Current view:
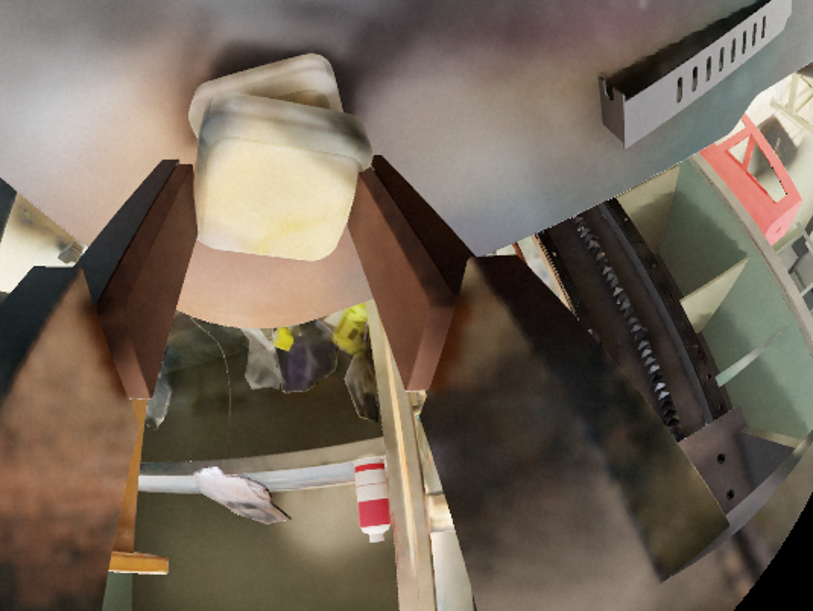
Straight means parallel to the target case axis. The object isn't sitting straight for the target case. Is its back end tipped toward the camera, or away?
Toward

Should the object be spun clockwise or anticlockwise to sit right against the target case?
anticlockwise

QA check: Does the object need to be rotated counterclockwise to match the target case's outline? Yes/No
Yes

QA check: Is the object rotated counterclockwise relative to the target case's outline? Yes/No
No

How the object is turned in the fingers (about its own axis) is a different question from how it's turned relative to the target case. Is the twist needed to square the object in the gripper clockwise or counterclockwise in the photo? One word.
counterclockwise

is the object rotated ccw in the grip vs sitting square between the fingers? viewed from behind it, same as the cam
no

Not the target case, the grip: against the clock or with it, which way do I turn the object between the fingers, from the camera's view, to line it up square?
against
